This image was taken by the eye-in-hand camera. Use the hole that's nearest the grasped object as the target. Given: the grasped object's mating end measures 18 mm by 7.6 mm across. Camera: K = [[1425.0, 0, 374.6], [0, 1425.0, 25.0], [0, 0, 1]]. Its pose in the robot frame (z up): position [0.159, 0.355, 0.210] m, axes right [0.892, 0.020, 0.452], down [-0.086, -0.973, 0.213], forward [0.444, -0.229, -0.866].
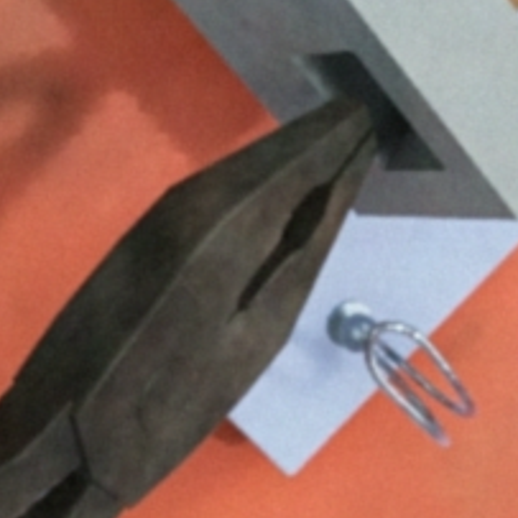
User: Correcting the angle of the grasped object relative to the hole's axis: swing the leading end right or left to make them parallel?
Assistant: left

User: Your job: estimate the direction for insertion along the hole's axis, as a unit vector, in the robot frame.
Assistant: [0.72, 0.57, -0.40]

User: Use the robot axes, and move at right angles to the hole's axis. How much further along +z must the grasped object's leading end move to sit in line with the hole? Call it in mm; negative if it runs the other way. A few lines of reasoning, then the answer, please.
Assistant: Move right ≈ 0.4 mm, along [0.69, -0.50, 0.52]
Move to the far side ≈ 0.1 mm, along [0.10, -0.65, -0.76]
z: 0.4 × 0.52 + 0.1 × -0.76 = 0.1 mm
Answer: 0.1

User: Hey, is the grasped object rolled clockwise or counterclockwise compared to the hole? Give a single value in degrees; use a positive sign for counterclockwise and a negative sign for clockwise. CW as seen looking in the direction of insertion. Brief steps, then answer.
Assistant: Across its leading end, its midline runs from [346, 115] to [375, 125]
Matched to the hole, that would run from [348, 119] to [373, 120]
So it's rolled about 21° clockwise
Answer: -21

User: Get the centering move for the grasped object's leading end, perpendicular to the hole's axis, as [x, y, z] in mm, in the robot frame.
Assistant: [0.3, -0.3, 0.1]

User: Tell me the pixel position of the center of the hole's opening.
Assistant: [368, 113]

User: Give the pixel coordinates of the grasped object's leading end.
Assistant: [361, 120]

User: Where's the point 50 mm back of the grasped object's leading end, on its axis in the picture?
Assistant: [96, 417]

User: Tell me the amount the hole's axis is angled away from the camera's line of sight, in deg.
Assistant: 61°

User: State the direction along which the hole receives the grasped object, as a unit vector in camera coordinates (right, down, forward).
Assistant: [0.47, -0.70, 0.53]

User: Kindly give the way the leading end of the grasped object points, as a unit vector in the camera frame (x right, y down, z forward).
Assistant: [0.57, -0.62, 0.54]

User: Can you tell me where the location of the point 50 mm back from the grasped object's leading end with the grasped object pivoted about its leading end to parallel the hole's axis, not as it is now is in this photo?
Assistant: [143, 456]

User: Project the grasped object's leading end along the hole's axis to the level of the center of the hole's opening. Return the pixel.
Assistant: [366, 111]
